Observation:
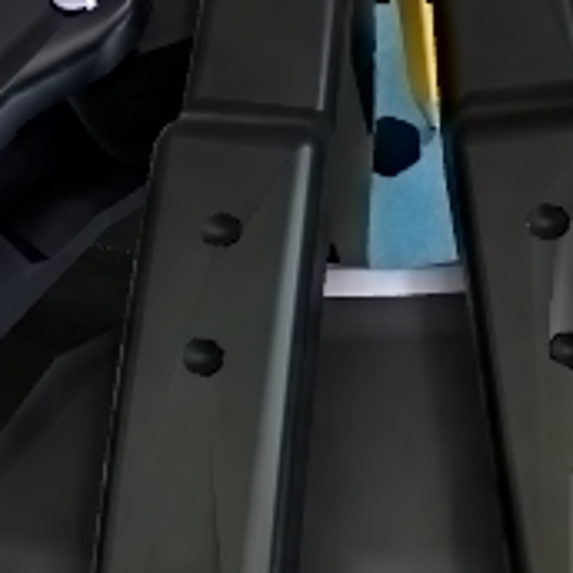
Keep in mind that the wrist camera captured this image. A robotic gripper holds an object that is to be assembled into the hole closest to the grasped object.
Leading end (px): (434, 130)
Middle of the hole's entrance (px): (388, 146)
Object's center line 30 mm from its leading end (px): (423, 24)
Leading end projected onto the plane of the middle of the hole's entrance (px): (434, 131)
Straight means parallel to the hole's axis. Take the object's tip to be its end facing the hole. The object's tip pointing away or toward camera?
toward
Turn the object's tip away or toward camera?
away
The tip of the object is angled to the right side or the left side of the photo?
It is angled to the left side.
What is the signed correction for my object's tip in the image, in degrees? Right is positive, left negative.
2°
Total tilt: 7 degrees
